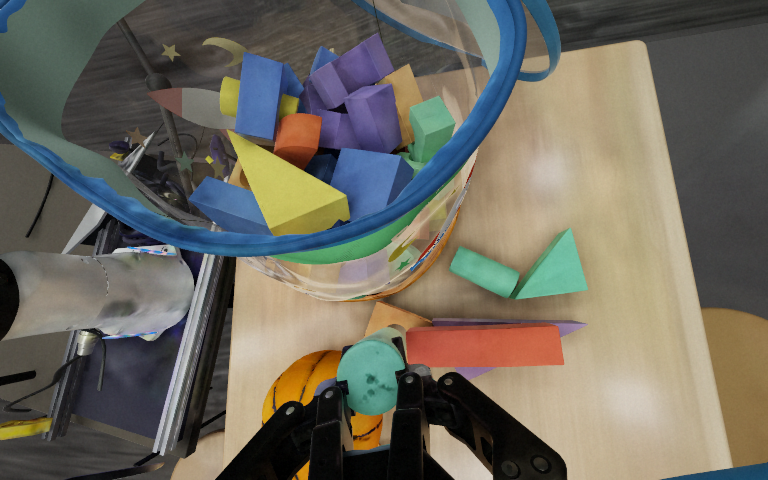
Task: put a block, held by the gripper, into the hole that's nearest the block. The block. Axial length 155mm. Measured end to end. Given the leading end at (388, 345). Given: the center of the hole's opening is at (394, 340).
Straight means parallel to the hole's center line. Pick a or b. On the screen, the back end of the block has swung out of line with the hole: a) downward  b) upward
b
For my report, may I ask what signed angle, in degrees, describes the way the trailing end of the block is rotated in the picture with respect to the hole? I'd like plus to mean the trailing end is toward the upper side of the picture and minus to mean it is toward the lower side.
+4.7°
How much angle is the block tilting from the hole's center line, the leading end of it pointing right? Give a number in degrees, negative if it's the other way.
-7.3
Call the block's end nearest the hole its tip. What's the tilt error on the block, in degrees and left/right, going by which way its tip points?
7.3° left
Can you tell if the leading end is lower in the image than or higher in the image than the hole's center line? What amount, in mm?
4.3 mm higher
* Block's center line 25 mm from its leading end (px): (386, 348)
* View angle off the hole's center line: 13.4°
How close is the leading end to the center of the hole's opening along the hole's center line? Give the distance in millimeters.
Can't tell exactly when looking along the axis: about 53 to 93 mm. A look from the side would settle it.
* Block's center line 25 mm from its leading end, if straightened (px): (383, 350)
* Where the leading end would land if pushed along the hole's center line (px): (397, 336)
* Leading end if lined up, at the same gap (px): (384, 349)
